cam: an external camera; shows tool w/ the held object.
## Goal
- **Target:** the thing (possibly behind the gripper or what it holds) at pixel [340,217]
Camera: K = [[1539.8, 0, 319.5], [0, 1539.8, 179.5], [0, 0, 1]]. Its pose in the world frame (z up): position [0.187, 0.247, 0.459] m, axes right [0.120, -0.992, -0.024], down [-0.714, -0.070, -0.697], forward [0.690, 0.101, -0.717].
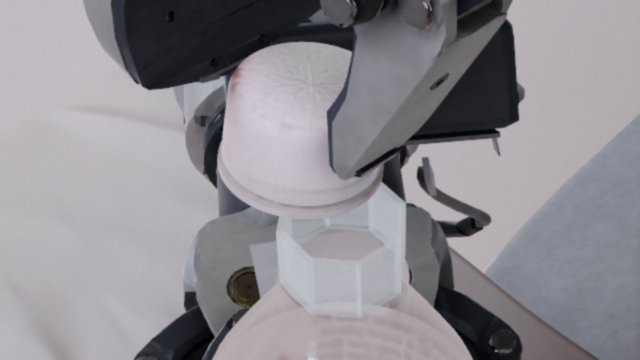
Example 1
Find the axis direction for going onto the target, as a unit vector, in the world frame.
[0.00, 0.00, -1.00]
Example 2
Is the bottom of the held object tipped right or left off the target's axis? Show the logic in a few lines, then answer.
Bottom at (300,164)
10 mm back along its center line: (304,125)
If it were straight, that would be at (298,128)
The difference has a component of 5.3 px right
At about 5.07 px/mm, that's 5.3 / 5.07 = 1.0 mm
Its tail end leans asin(1.0 / 10) = 6° that way, so its bottom points left
Answer: Left
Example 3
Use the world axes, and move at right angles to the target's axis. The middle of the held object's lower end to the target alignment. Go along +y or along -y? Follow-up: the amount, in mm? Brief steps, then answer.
Move right ≈ 7.8 mm, along [0.14, -0.99, 0.00]
Move farther from the camera ≈ -5.6 mm, along [0.99, 0.14, 0.00]
y: 7.8 × -0.99 + -5.6 × 0.14 = -8.5 mm
Answer: 8.5 mm -y
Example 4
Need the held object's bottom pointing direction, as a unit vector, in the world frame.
[-0.11, 0.09, -0.99]
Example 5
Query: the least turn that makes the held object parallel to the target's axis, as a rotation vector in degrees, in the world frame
[-5, -6, 0]
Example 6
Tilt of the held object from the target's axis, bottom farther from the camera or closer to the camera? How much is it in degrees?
6 degrees closer
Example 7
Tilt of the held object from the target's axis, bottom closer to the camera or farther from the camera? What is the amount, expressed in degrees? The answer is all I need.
6 degrees closer
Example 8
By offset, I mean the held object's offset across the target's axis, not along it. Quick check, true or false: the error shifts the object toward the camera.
False
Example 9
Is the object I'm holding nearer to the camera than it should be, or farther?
It's farther than it should be.
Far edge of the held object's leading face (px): (298,113)
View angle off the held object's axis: 51 degrees
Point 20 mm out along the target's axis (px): (339,147)
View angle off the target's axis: 43 degrees
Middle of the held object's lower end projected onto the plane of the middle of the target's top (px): (302,198)
